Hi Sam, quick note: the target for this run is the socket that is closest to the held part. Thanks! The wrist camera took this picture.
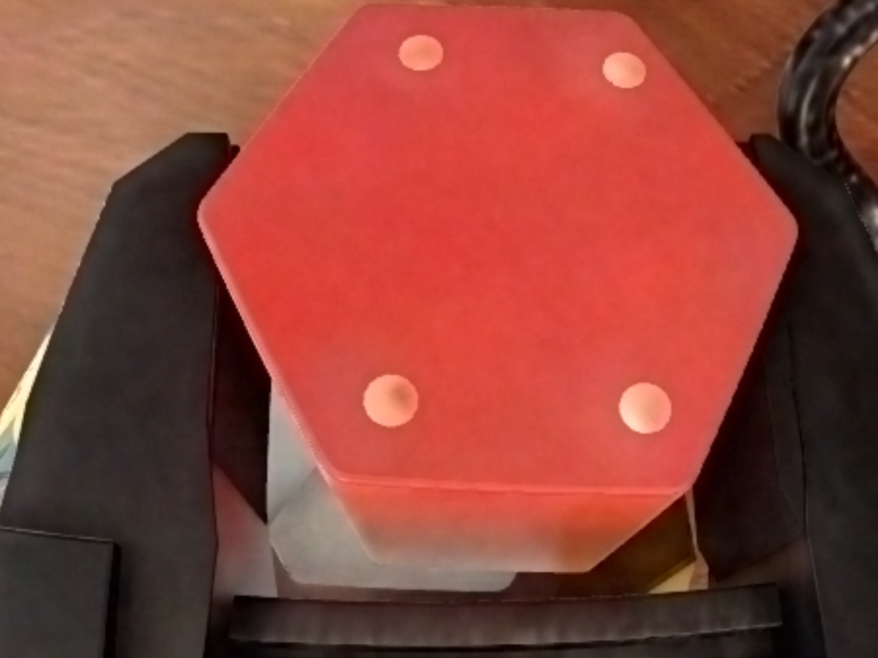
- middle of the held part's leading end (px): (479,396)
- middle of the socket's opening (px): (403,437)
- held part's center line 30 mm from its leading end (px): (496,279)
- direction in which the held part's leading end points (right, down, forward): [-0.06, 0.56, 0.83]
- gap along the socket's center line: 8 mm
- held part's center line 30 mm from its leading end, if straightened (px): (457,184)
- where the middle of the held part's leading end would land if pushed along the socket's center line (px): (484,439)

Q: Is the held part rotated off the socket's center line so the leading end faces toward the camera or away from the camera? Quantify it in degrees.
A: away, 18°

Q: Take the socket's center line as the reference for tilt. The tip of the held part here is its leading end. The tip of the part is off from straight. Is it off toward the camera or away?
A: away

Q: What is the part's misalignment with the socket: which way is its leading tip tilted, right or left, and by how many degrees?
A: Left, 3 degrees

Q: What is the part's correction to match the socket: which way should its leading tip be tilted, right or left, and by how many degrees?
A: Right, 3 degrees

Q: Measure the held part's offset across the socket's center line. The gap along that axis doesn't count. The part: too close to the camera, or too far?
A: Too close

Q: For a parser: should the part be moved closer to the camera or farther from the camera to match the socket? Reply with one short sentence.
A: It should be moved farther from the camera.

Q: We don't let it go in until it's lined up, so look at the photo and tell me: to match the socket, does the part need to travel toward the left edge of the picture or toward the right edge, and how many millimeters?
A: Toward the left edge, 9 mm

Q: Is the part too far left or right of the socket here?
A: right
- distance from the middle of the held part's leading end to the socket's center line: 9 mm
